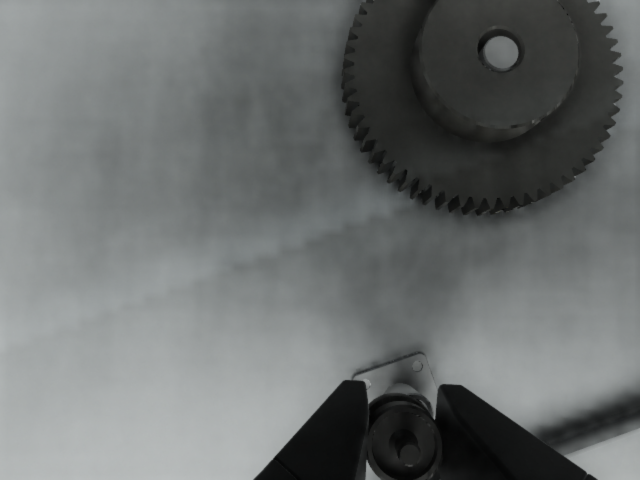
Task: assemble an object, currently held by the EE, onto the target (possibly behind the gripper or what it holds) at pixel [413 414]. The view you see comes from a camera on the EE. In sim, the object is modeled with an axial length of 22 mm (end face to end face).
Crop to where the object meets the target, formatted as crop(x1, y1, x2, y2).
crop(340, 350, 460, 470)
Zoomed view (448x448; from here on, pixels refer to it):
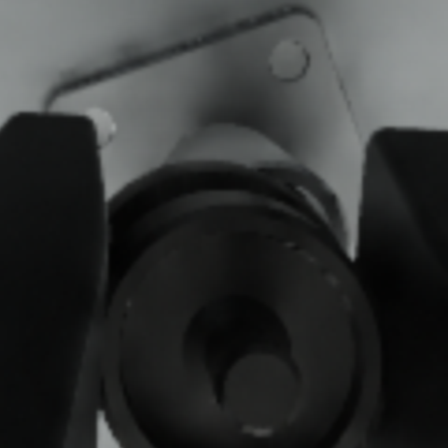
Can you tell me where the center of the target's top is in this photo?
(273, 241)
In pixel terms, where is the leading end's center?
(207, 304)
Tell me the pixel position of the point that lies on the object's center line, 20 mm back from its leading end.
(254, 380)
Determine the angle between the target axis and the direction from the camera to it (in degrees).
14.3°
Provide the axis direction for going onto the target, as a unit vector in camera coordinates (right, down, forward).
[-0.03, 0.11, 0.99]
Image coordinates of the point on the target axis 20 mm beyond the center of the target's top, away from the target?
(359, 324)
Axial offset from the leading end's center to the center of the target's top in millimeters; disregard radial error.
Hard to tell when looking along the axis: roughly 0 to 6 mm. A side view would help.
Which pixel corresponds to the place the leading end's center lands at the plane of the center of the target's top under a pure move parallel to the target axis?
(204, 300)
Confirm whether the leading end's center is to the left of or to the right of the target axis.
Left
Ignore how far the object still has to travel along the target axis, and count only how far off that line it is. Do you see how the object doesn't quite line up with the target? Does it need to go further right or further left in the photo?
It needs to go further right.
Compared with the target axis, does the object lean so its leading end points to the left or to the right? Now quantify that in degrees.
Right, 3.1°
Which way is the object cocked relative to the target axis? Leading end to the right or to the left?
Right
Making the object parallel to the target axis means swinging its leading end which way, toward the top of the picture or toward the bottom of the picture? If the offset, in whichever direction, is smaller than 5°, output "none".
none
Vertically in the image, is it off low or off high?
Low
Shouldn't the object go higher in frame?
Yes
